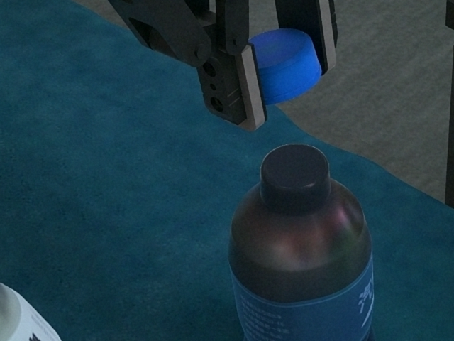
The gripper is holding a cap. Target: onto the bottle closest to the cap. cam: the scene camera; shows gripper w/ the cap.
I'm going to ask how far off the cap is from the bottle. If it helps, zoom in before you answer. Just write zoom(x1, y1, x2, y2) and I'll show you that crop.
zoom(150, 0, 380, 230)
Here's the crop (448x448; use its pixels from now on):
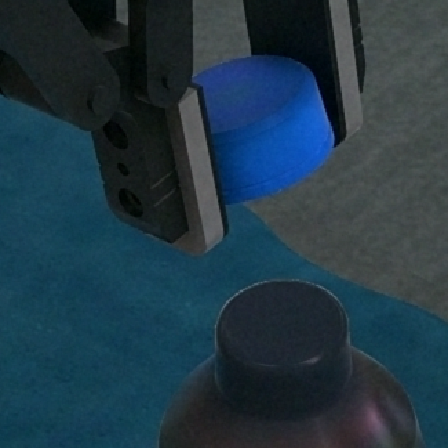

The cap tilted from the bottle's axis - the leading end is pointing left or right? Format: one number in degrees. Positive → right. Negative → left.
12.2

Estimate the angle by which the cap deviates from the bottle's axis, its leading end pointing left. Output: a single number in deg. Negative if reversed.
-12.2

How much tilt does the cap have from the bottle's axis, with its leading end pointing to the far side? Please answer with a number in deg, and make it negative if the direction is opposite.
-12.4

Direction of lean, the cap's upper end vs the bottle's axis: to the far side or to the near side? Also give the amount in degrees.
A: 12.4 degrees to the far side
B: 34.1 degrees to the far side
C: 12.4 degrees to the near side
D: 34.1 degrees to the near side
A

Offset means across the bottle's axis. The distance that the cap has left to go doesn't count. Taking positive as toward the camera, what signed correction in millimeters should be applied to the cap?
+6.7 mm
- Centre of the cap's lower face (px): x=249, y=159
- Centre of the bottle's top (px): x=281, y=320
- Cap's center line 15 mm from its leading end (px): x=229, y=93
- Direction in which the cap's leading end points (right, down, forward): [0.28, 0.82, 0.50]
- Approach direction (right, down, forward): [0.07, 0.72, 0.69]
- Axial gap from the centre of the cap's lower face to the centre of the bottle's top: 38.1 mm
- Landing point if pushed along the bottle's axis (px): x=258, y=299
